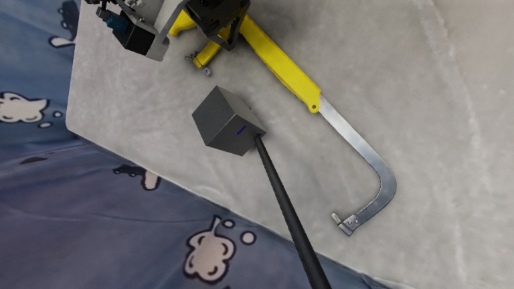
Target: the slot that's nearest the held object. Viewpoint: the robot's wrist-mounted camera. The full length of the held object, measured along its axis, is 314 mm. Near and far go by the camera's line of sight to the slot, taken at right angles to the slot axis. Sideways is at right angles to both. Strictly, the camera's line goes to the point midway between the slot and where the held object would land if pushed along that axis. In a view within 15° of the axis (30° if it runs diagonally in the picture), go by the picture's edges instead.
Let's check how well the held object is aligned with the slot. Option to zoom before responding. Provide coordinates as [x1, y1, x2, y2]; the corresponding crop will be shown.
[220, 80, 320, 180]
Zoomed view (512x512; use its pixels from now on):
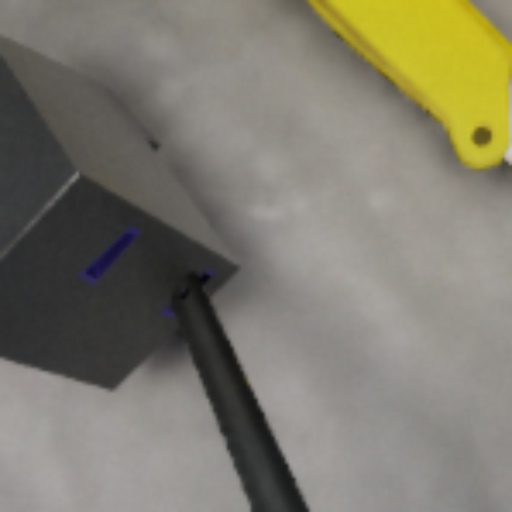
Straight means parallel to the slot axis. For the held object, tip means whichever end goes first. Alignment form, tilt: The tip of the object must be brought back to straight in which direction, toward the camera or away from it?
The tip must be brought back 27° toward the camera.
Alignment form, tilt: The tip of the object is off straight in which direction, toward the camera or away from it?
The tip is off straight by 27° away from the camera.
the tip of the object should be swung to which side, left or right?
left
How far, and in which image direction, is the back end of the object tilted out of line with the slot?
5° to the left
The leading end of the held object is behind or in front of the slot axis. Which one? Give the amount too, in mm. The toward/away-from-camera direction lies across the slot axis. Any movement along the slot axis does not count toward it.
9 mm in front
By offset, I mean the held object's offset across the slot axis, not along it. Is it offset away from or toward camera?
Toward
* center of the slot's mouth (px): (190, 293)
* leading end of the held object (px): (180, 281)
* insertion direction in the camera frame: [-0.47, -0.71, 0.52]
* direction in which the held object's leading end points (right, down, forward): [-0.20, -0.49, 0.85]
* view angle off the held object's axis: 29 degrees
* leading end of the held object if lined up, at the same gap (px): (192, 297)
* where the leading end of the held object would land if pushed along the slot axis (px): (178, 278)
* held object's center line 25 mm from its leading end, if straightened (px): (229, 351)
